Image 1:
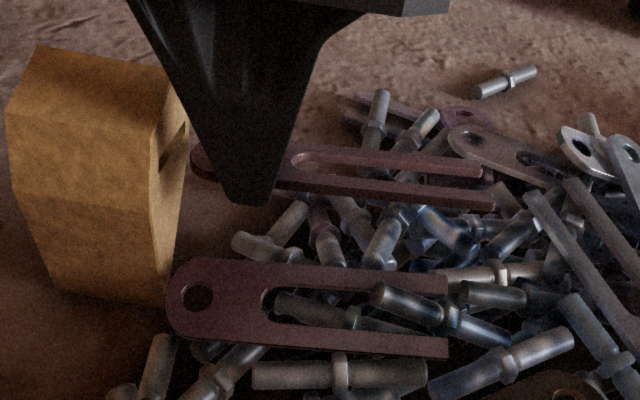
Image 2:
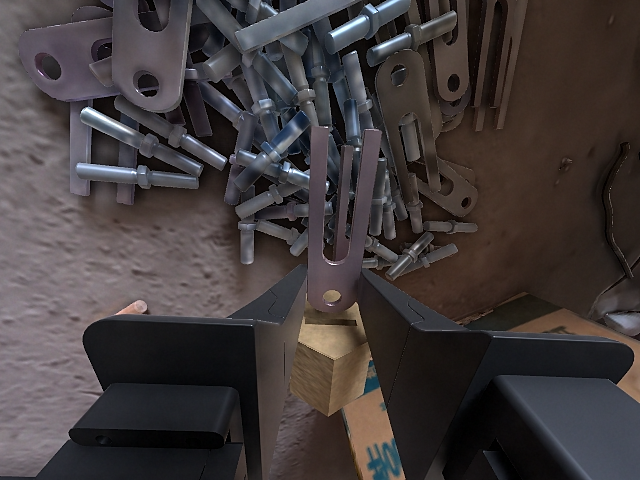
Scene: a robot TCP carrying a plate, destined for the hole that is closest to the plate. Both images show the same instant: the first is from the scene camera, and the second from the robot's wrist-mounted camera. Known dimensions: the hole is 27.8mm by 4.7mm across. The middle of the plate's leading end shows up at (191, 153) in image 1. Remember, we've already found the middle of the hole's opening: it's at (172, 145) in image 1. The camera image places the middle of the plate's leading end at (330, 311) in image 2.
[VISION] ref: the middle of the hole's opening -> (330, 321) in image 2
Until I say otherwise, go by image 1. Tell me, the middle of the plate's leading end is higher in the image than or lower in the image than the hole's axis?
lower
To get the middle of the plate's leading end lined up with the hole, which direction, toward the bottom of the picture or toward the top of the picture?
up
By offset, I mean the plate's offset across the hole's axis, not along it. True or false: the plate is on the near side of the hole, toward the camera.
False
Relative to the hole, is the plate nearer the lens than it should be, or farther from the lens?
Farther
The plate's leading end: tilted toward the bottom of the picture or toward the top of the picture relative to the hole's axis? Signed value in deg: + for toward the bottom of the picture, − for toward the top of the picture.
4.1
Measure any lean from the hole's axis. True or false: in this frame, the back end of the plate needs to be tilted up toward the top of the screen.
False
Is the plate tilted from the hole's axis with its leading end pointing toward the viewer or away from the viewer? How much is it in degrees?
away, 1.4°
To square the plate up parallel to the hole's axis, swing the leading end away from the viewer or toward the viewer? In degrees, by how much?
toward, 1.4°
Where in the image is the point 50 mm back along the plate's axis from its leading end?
(360, 171)
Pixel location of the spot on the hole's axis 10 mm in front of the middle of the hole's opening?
(206, 151)
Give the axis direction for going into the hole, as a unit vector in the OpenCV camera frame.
[-0.98, -0.17, -0.02]
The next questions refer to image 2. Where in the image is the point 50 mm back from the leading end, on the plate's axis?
(338, 222)
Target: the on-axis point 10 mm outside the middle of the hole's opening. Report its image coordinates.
(332, 306)
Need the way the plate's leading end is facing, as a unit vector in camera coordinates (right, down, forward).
[-0.05, 0.91, 0.40]
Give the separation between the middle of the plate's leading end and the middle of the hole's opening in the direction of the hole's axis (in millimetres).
5.4 mm
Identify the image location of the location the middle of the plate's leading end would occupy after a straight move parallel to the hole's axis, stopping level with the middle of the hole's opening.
(329, 319)
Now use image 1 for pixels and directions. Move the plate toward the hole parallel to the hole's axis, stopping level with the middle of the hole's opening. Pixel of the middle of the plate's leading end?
(172, 150)
